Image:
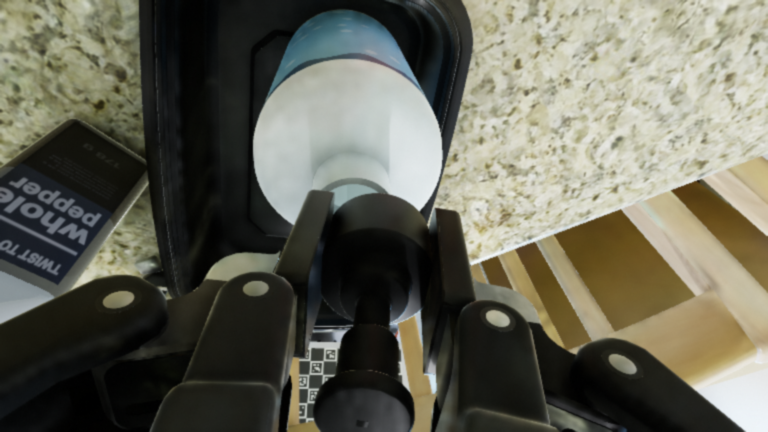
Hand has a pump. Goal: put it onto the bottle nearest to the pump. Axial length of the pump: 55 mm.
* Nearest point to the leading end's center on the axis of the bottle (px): [354, 233]
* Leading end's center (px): [378, 238]
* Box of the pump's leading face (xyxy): [327, 192, 429, 280]
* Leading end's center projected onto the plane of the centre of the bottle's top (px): [376, 219]

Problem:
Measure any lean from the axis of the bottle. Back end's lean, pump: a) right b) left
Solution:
b
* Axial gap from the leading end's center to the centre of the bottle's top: 8.8 mm

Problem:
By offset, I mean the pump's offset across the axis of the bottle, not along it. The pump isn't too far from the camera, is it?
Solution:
Yes, it is.

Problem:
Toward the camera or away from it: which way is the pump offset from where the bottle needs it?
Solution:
Away

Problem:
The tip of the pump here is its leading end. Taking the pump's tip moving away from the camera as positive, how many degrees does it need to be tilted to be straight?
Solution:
-7.4°

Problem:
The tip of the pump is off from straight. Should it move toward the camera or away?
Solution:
toward
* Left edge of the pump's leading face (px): [327, 240]
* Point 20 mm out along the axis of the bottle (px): [355, 261]
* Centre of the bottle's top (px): [353, 215]
